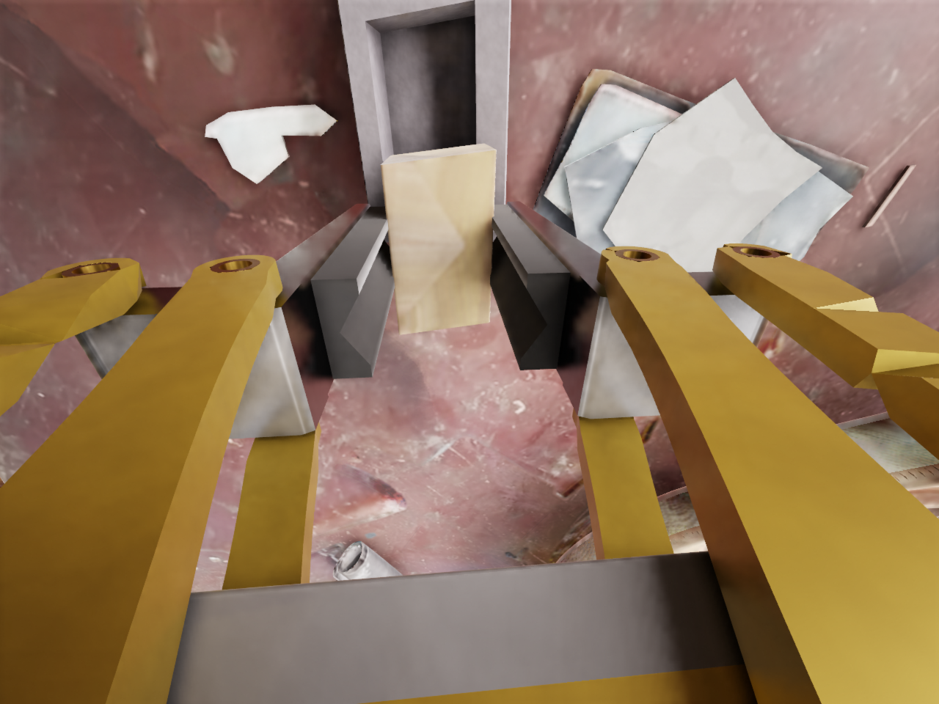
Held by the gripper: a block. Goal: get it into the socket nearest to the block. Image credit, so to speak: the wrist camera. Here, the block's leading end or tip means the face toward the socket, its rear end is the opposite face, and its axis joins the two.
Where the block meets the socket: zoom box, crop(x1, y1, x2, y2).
crop(140, 0, 640, 500)
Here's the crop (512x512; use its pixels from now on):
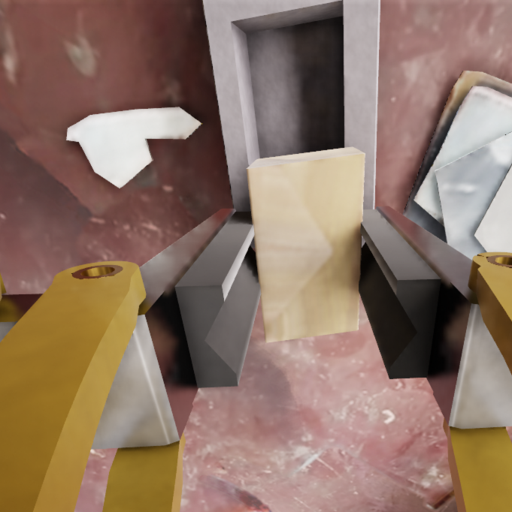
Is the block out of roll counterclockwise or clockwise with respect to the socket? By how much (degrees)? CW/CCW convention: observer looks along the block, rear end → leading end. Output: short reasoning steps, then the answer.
Across its leading end, its midline runs from (263, 235) to (350, 233)
Matched to the socket, that would run from (264, 236) to (350, 232)
So it's rolled about 1° clockwise
Answer: clockwise, 1°
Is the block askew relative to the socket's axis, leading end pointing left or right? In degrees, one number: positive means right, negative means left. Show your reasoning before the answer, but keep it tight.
Leading end at (307, 234)
20 mm back along its center line: (308, 251)
If it were straight, that would be at (299, 250)
The difference has a component of 8.7 px right
At about 3.28 px/mm, that's 8.7 / 3.28 = 2.7 mm
Its rear end leans asin(2.7 / 20) = 8° that way, so its leading end points left
Answer: -8
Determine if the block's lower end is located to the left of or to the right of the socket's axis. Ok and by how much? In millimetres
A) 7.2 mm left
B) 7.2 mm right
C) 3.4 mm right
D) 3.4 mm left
C
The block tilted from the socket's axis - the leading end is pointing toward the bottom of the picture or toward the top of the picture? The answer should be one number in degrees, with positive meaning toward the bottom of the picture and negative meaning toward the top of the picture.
-1
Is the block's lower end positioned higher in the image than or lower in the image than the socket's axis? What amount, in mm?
lower, 33.6 mm
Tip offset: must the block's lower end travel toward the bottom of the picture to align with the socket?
no
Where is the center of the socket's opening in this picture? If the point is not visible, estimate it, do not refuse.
(293, 121)
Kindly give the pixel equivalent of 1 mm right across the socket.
3.2
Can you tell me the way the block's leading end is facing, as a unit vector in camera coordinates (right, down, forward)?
[-0.08, -0.53, 0.85]
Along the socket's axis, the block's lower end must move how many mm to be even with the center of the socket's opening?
Hard to tell when looking along the axis: roughly 0 to 15 mm. A look from the side would help.
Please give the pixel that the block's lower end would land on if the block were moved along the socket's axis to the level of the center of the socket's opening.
(308, 232)
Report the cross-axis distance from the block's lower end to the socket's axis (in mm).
33.7 mm
